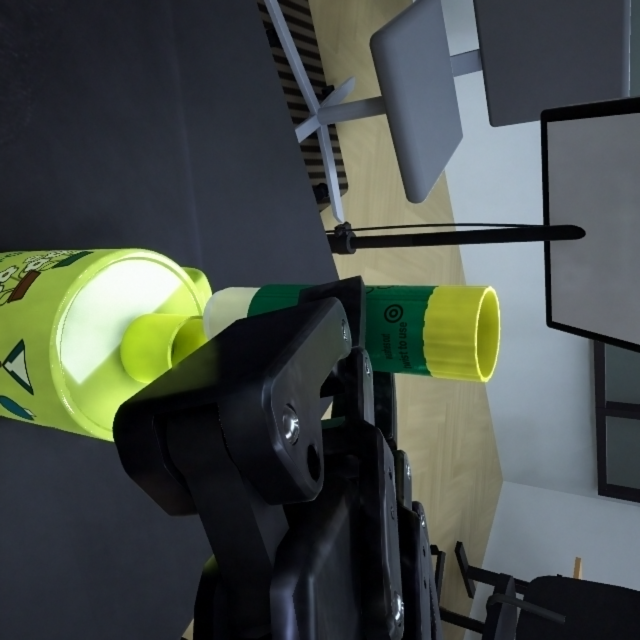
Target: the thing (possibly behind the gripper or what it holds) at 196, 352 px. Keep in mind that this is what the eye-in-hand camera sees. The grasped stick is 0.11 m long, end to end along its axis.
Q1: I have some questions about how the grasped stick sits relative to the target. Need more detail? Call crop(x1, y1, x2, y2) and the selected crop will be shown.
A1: crop(70, 150, 450, 530)
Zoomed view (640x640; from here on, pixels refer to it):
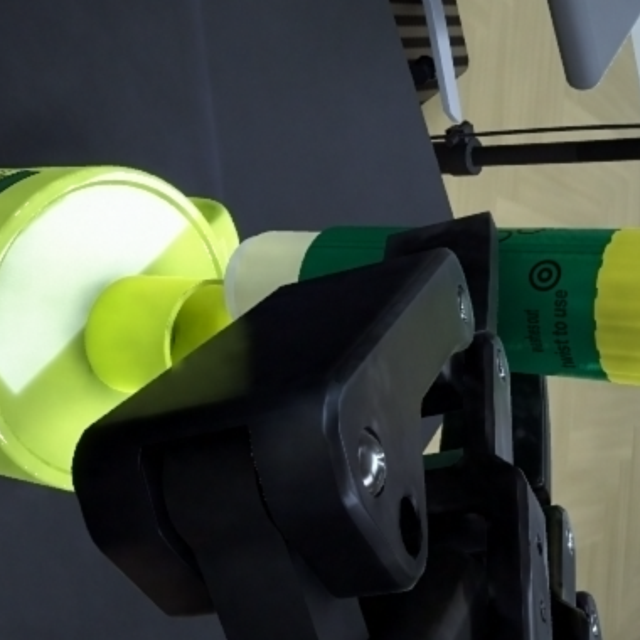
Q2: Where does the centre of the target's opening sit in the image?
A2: (212, 341)
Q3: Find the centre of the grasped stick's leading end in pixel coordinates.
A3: (257, 285)
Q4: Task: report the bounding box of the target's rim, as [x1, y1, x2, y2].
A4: [169, 284, 251, 398]
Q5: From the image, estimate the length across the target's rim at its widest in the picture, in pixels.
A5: 114 px
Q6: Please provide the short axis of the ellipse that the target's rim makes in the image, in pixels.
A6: 81 px
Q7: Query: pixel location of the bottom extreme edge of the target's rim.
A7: (208, 398)
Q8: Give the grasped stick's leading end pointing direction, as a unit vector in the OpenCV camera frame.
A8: [-0.85, -0.04, 0.52]
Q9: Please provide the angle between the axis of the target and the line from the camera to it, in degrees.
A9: 45°
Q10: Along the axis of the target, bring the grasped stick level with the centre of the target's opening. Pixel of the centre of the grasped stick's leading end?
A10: (240, 284)
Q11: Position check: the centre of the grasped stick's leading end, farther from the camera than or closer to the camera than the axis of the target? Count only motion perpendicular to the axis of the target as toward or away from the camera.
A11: farther
